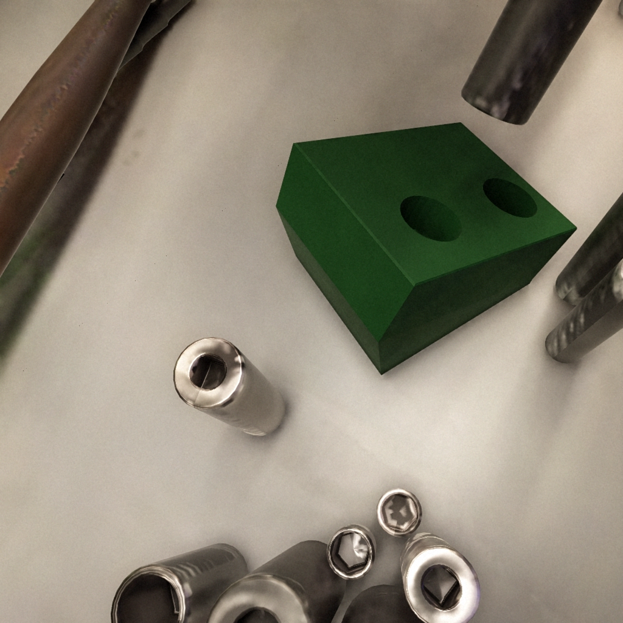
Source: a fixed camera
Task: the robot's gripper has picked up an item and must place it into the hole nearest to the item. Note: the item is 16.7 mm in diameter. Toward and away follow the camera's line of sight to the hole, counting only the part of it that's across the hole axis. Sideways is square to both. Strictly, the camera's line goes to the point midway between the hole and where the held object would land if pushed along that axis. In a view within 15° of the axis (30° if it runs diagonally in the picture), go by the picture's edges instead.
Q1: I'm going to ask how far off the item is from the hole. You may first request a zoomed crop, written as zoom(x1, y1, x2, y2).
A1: zoom(293, 0, 623, 330)
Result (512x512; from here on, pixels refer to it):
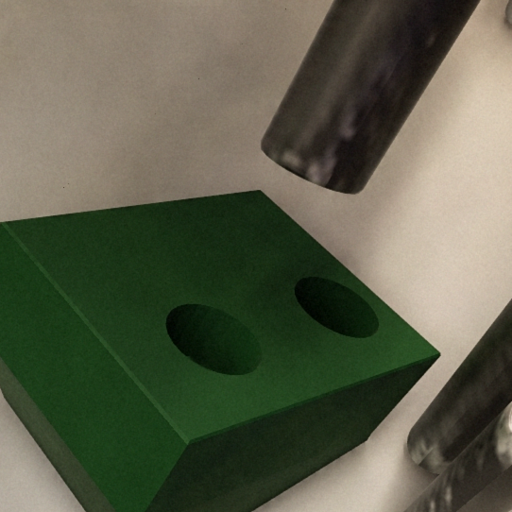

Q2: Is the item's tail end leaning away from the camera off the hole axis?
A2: yes

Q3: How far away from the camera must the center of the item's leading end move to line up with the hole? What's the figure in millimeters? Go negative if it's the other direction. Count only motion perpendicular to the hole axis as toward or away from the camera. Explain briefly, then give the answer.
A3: Leading end at x=308, y=170, hole at x=214, y=338
Gap along the axis ≈ 33.2 mm
Pushed straight in, it lands at x=211, y=336
Its miss has a component of 0.1 px away from the camera
Scale that way ≈ 3.11 px/mm
Offset = 0.1 / 3.11 = 0.0 mm
Answer: 0.0

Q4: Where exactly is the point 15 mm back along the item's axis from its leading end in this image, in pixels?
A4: x=367, y=66

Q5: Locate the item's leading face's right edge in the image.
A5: x=359, y=195

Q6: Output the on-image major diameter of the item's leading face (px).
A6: 113 px

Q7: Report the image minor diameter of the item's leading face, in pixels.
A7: 22 px

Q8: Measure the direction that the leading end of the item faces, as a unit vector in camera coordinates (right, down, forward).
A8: [-0.33, 0.72, 0.60]

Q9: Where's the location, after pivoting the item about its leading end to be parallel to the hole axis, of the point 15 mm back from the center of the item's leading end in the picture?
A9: x=366, y=70
